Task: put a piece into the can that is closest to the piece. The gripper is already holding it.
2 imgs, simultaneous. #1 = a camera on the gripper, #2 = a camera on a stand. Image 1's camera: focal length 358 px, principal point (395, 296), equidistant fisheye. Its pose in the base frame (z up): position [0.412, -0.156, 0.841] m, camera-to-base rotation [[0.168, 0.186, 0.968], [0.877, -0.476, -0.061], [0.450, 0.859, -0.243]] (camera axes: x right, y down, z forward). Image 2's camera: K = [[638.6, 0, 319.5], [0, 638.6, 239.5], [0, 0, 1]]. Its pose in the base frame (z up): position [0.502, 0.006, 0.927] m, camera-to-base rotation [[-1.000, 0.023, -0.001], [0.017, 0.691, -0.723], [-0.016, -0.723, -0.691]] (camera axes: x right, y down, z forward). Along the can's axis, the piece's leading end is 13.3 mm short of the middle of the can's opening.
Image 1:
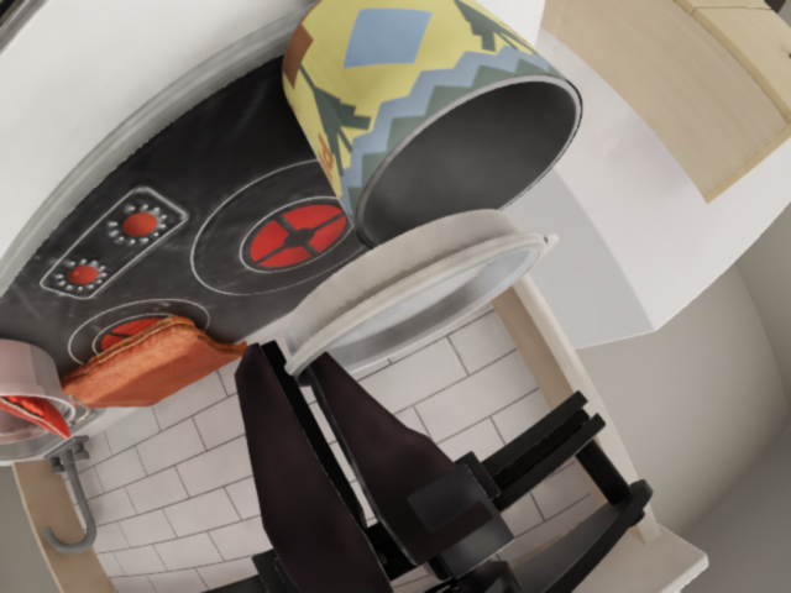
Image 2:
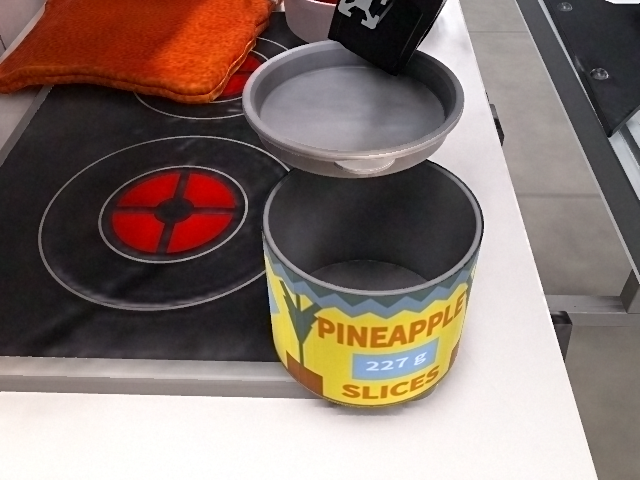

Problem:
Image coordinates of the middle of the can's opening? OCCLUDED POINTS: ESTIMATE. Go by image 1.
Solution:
(478, 178)

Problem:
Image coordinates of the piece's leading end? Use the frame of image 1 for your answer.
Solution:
(401, 286)

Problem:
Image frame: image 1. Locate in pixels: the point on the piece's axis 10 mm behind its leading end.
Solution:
(422, 324)

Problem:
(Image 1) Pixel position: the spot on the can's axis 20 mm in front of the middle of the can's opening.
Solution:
(524, 247)

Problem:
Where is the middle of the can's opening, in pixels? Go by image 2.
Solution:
(371, 213)

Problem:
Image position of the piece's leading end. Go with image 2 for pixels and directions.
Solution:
(352, 118)

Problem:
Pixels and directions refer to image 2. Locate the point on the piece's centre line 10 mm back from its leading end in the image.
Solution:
(352, 89)

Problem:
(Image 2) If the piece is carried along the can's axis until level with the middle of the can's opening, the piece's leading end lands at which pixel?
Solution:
(351, 154)

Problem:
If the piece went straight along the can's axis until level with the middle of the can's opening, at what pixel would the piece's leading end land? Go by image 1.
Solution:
(376, 239)

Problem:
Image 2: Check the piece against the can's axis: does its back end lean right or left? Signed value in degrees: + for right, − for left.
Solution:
0

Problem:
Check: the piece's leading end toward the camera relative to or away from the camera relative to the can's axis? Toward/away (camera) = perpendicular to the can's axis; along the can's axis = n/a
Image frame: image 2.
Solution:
Away

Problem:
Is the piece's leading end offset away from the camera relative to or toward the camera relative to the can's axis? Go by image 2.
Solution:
Away

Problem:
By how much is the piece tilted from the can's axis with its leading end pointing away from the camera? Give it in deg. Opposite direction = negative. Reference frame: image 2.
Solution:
0
